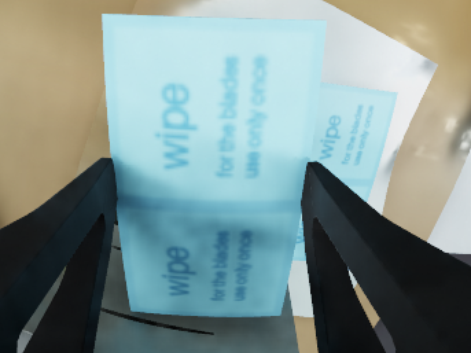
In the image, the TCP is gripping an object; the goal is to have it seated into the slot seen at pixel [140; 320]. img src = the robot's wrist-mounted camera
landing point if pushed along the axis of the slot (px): (199, 326)
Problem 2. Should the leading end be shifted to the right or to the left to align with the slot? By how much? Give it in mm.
left, 19 mm
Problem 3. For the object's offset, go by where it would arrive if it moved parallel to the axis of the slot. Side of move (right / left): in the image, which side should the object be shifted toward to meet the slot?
Left
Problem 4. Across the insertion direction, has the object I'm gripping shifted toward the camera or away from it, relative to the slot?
It has shifted away from the camera.
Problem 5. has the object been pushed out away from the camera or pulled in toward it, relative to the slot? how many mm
pushed out away from the camera, 8 mm
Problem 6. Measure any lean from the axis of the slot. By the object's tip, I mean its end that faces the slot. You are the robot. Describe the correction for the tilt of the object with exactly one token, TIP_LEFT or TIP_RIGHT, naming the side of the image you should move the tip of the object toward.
TIP_LEFT
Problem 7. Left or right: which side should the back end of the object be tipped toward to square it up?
Right
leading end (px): (205, 315)
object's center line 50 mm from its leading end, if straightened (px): (258, 220)
